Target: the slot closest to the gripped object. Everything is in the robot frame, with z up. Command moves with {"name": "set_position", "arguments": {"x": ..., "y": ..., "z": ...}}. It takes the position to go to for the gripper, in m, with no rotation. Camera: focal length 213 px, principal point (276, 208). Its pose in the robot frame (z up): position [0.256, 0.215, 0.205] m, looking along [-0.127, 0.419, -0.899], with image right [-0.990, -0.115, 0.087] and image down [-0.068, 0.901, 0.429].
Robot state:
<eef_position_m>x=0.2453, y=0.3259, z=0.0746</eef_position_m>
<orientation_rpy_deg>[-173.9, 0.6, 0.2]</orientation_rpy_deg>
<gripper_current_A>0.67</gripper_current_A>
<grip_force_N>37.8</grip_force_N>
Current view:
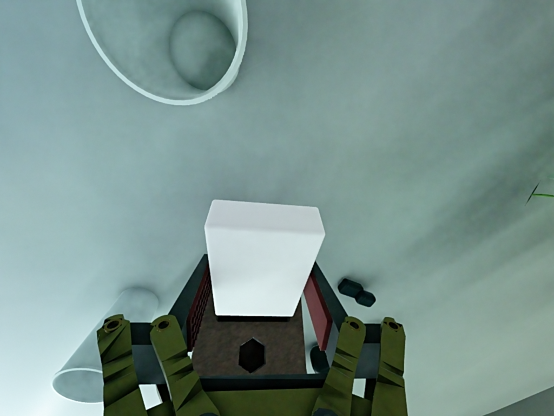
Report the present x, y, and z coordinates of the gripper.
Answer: x=0.2453, y=0.3259, z=0.0746

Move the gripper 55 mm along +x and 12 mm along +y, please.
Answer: {"name": "set_position", "arguments": {"x": 0.3003, "y": 0.3379, "z": 0.0746}}

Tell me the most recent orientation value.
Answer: [-173.9, 0.6, 0.2]
